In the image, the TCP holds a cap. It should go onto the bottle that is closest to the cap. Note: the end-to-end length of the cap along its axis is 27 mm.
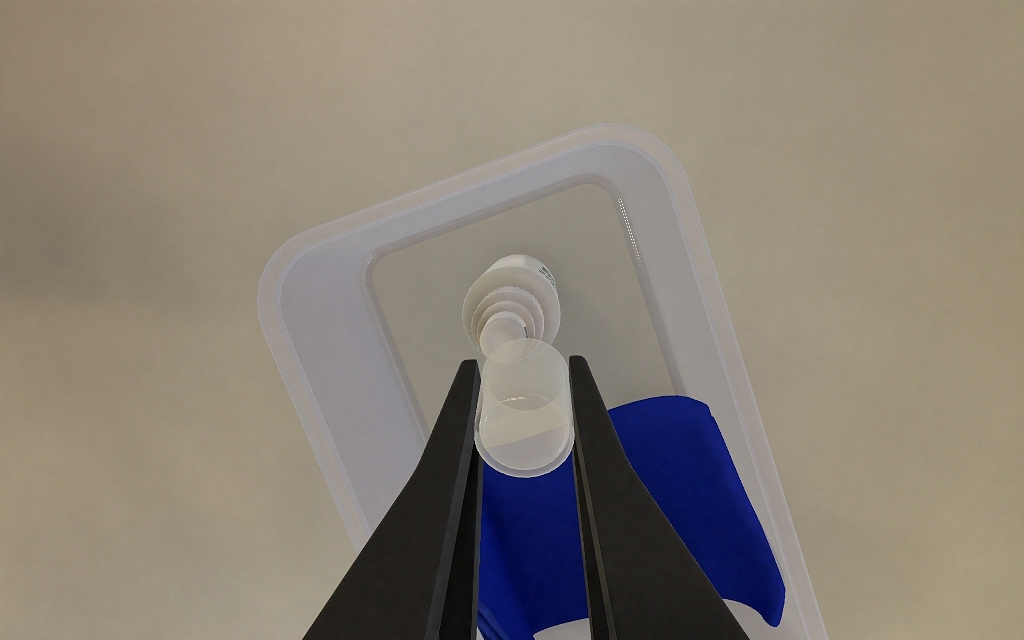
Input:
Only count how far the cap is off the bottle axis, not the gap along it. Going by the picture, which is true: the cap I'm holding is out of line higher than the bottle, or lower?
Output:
lower
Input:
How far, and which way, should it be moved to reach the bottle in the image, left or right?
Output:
7.3 mm left
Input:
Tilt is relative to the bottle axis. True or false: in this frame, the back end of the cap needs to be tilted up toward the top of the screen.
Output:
True
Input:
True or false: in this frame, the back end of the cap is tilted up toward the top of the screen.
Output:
False
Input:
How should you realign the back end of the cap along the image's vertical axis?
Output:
Tilt it up
